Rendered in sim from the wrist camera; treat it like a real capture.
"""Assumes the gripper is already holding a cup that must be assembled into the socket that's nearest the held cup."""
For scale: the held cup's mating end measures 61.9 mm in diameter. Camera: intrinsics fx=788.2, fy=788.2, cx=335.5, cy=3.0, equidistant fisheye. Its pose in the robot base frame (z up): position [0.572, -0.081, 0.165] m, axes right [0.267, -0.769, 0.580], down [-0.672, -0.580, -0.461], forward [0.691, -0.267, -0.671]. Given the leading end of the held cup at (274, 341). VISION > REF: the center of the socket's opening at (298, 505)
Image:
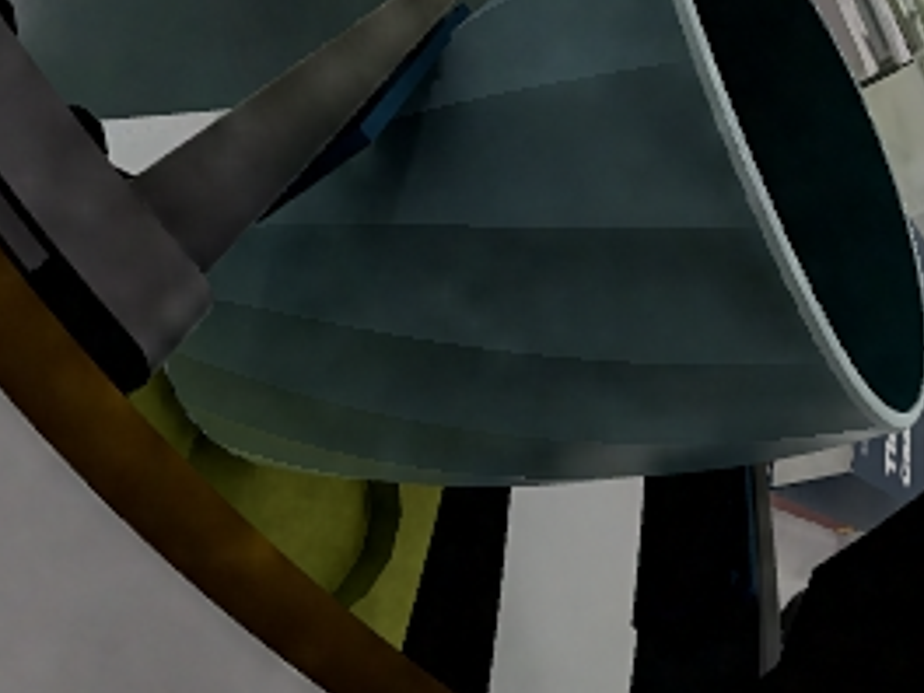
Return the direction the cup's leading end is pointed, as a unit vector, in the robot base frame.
[-0.07, 0.04, -1.00]
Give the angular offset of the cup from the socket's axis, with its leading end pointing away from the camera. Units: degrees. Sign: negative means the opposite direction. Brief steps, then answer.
Leading end at (274, 341)
50 mm back along its center line: (430, 291)
If it were straight, that would be at (419, 303)
The difference has a component of 12.9 px away from the camera
At about 4.07 px/mm, that's 12.9 / 4.07 = 3.2 mm
Its rear end leans asin(3.2 / 50) = 4° that way, so its leading end points towards the camera
=> -4
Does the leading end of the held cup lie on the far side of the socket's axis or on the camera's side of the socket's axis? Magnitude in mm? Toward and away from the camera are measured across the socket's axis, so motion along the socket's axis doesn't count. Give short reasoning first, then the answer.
Leading end at (274, 341), socket at (298, 505)
Gap along the axis ≈ 13.9 mm
Pushed straight in, it lands at (244, 348)
Its miss has a component of 40.7 px towards the camera
Scale that way ≈ 3.56 px/mm
Offset = 40.7 / 3.56 = 11.4 mm
=> camera's side, 11.4 mm
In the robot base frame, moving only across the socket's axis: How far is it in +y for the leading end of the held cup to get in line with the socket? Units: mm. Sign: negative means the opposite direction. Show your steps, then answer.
Move down in the image ≈ 40.4 mm, along [-0.90, -0.44, 0.00]
Move away from the camera ≈ 11.4 mm, along [0.44, -0.90, 0.00]
y: 40.4 × -0.44 + 11.4 × -0.9 = -28.0 mm
=> -28.0
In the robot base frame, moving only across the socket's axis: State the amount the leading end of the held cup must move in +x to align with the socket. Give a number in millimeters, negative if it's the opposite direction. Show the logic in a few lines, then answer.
Move down in the image ≈ 40.4 mm, along [-0.90, -0.44, 0.00]
Move away from the camera ≈ 11.4 mm, along [0.44, -0.90, 0.00]
x: 40.4 × -0.9 + 11.4 × 0.44 = -31.3 mm
=> -31.3
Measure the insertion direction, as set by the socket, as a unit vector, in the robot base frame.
[0.00, 0.00, -1.00]
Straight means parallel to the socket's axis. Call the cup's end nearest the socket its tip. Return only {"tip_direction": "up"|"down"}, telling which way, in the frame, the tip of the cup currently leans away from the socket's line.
{"tip_direction": "down"}
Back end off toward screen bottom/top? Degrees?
Toward screen top, 2°
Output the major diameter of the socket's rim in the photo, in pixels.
247 px
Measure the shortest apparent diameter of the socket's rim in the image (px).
221 px
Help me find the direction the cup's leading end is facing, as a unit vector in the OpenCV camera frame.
[-0.63, 0.48, 0.61]
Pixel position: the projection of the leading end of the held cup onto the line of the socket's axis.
(332, 507)
